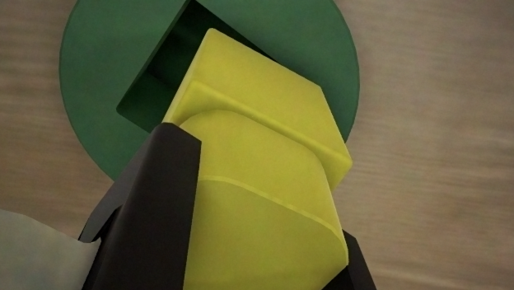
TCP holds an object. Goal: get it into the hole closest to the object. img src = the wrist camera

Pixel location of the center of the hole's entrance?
(209, 98)
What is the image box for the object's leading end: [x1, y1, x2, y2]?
[156, 25, 323, 181]
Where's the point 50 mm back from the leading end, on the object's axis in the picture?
(231, 238)
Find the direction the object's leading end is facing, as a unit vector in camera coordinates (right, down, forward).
[-0.02, -0.46, 0.89]
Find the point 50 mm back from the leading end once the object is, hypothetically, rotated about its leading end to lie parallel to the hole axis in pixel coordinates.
(222, 237)
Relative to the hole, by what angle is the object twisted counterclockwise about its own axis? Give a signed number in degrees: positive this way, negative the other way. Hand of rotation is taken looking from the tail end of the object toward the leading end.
+7.9
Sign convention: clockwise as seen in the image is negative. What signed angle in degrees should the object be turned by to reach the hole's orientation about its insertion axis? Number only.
-7.9
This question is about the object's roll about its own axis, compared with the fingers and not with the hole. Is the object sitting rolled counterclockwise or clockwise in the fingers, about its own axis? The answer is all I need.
Counterclockwise
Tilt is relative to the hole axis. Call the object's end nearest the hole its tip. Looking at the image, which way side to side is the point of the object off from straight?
Left
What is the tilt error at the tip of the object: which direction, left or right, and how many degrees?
Left, 1.6°
